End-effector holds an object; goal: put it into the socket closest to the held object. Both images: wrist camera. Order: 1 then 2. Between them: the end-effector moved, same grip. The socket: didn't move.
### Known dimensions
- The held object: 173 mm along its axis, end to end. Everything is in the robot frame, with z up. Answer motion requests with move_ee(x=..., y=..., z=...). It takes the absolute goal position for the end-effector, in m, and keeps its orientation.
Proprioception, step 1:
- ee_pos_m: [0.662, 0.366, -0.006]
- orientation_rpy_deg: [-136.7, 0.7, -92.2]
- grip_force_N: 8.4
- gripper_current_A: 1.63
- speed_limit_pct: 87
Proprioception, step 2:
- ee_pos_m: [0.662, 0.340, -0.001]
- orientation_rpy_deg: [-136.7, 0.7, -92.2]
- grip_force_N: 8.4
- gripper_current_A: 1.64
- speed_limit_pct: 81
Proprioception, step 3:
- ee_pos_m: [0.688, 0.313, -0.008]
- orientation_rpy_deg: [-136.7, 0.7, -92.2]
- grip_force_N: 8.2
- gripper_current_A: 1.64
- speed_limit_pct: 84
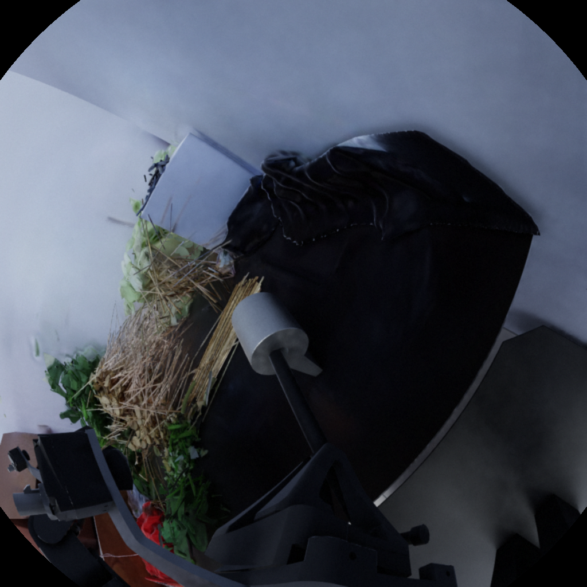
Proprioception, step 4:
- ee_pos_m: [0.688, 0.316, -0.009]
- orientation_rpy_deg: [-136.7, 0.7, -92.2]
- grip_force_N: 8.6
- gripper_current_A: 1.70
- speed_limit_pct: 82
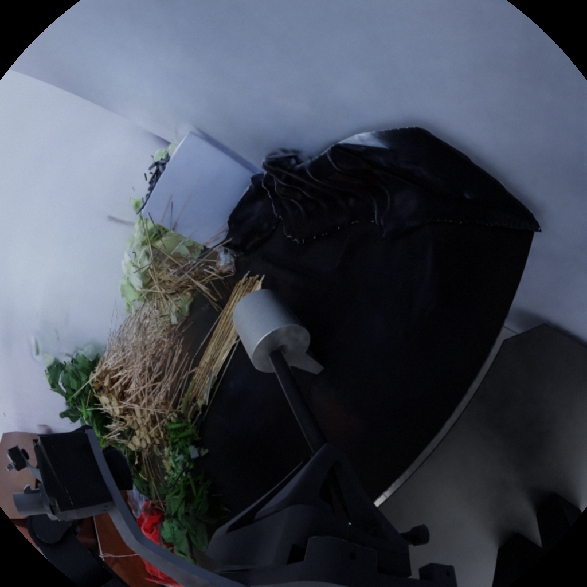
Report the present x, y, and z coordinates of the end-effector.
[0.688, 0.316, -0.009]
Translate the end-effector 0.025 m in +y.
move_ee(x=0.688, y=0.341, z=-0.009)
